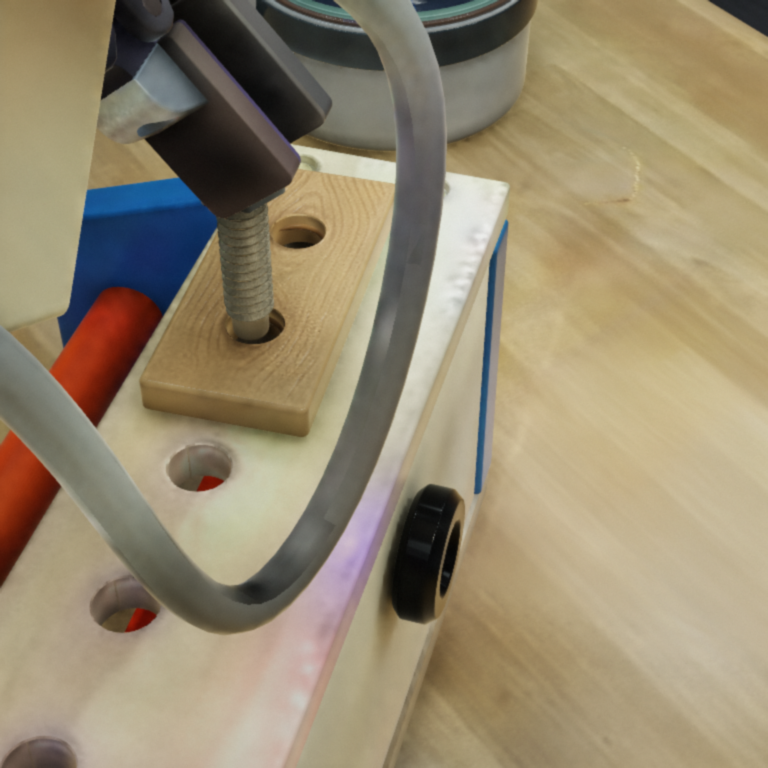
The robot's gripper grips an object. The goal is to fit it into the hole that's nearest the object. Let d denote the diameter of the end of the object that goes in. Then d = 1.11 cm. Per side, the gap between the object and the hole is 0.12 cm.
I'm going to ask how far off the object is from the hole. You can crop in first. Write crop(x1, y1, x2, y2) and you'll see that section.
crop(130, 180, 370, 420)
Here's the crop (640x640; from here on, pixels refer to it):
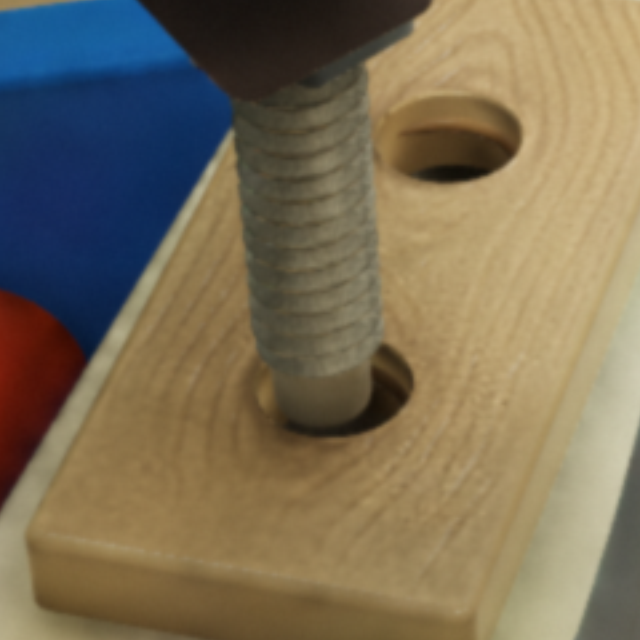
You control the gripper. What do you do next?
Shift the object 1.0 mm right and 4.0 mm away from the camera. Then push it straight in.
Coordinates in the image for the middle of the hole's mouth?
[333, 384]
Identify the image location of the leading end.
[323, 399]
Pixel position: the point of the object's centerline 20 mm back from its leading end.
[309, 223]
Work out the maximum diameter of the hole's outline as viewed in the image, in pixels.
154
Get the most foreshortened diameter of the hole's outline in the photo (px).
101
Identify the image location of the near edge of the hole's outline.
[337, 436]
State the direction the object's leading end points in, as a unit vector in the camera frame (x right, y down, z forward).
[0.00, 0.71, 0.70]
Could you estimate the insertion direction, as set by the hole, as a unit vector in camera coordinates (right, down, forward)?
[-0.01, 0.72, 0.69]
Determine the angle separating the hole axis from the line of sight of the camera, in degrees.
48.6
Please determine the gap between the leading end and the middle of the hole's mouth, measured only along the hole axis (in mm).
1.9
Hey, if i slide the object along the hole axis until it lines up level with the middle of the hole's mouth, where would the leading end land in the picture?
[324, 415]
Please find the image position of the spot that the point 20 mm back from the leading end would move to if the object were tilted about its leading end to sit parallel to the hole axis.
[310, 221]
